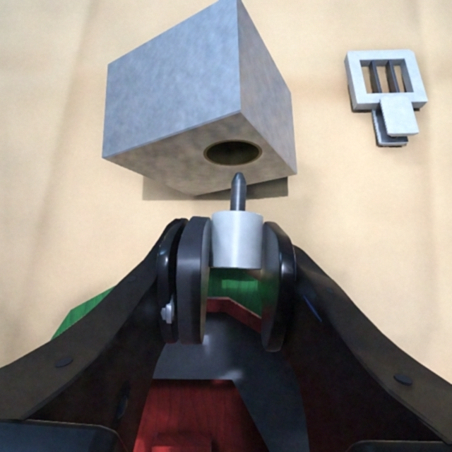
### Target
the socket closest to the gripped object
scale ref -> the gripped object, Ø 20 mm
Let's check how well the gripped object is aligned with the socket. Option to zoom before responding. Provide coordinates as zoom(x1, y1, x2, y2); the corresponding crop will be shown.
zoom(120, 90, 320, 290)
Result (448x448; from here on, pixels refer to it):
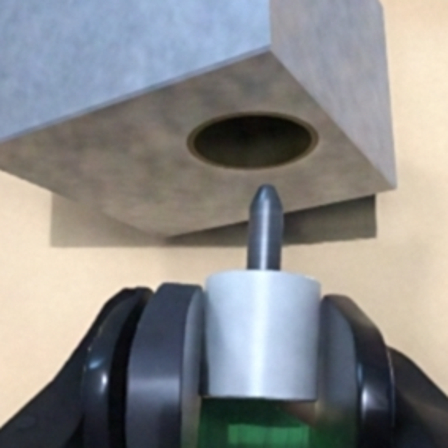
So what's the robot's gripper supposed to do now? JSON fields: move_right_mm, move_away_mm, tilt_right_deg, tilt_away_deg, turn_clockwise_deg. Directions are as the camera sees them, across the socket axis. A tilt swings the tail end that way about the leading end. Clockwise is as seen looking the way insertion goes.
{"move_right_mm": -2.4, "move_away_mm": -0.1, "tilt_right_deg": 5, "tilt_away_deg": -2, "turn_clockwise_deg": 0}
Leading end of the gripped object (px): (267, 186)
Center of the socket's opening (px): (252, 143)
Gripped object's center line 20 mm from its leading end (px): (262, 297)
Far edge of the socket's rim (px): (253, 167)
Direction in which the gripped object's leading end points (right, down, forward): [0.05, -0.99, 0.16]
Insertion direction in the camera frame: [-0.03, -0.98, 0.20]
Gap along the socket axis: 8 mm
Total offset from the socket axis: 2 mm
